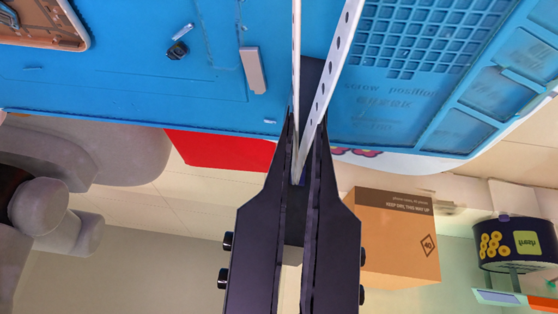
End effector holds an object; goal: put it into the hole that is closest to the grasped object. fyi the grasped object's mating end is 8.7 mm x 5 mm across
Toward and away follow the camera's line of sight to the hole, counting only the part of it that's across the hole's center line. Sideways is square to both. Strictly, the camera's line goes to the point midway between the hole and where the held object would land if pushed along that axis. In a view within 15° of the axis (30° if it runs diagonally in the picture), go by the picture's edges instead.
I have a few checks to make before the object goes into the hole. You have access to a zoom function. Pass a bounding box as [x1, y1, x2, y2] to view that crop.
[250, 130, 350, 230]
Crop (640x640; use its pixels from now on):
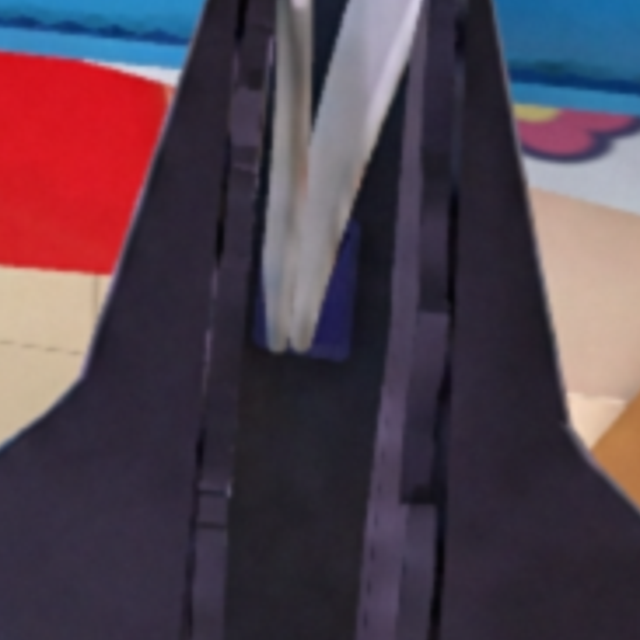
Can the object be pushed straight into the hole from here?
Not yet. Tilt the object's rear end 6° to the right, pivoting on its leading end. Turn it 9° clockwise, as seen from its rear end. Shift the object 0.07 cm to the right and 0.40 cm further from the camera. Then guide it straight in.
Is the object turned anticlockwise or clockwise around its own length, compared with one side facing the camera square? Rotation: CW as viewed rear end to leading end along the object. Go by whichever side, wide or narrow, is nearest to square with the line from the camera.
Anticlockwise
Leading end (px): (286, 303)
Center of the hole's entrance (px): (307, 281)
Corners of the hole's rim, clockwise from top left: (274, 217), (351, 230), (340, 347), (262, 334)
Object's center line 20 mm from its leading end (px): (312, 161)
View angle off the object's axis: 26°
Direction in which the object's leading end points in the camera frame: [-0.04, 0.49, 0.87]
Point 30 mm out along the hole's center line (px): (406, 78)
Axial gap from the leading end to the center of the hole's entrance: 0.34 cm
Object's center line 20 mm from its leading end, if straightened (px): (346, 175)
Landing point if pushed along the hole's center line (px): (277, 322)
